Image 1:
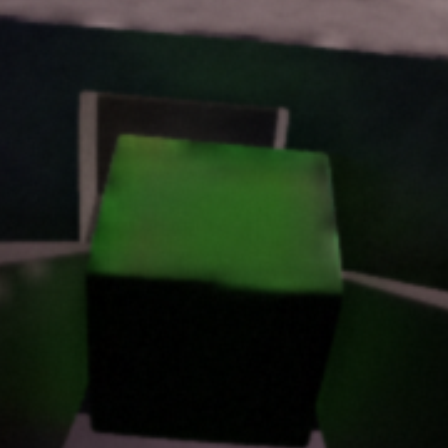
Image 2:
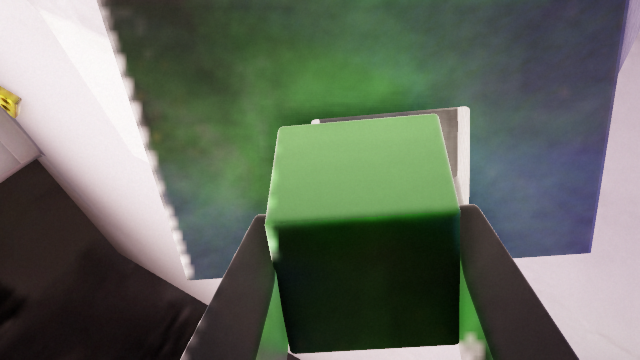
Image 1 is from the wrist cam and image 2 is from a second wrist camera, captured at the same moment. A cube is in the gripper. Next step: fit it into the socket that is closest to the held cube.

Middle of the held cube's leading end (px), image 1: (215, 224)
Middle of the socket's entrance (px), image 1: (178, 187)
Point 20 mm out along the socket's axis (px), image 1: (166, 279)
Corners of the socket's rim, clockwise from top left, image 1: (78, 90), (290, 108), (267, 272), (80, 257)
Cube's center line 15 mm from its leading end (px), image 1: (210, 299)
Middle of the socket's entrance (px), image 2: (393, 176)
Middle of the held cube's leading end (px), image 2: (363, 183)
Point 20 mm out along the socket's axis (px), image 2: (400, 250)
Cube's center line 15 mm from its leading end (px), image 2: (365, 237)
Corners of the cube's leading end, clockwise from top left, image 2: (277, 124), (438, 111), (440, 236), (298, 246)
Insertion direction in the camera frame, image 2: [0.02, -0.60, 0.80]
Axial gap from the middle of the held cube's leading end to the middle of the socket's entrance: 4.6 mm
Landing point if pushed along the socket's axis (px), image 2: (362, 168)
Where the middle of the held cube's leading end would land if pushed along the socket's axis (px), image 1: (216, 205)
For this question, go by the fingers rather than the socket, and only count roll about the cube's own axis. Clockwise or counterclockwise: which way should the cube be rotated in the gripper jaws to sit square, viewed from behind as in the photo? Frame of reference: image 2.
Clockwise
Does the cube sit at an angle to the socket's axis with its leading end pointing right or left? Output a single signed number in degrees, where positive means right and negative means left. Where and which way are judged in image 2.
-0.2
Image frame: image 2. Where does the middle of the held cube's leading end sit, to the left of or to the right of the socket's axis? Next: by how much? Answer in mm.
5.6 mm left
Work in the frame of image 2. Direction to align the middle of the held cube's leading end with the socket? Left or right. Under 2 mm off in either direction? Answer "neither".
Right
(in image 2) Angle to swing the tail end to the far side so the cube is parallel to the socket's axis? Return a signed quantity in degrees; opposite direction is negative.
2.1
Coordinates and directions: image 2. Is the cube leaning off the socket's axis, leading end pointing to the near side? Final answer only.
No
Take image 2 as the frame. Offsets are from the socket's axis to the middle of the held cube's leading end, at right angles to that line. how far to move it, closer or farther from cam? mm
farther, 2.4 mm
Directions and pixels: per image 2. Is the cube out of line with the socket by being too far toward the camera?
Yes
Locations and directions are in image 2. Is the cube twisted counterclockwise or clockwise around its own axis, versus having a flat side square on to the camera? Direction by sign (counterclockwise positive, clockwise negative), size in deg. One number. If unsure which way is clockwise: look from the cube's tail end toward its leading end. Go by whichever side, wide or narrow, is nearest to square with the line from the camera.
2.4
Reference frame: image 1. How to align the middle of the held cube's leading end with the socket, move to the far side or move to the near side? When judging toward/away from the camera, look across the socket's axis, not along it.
Near side
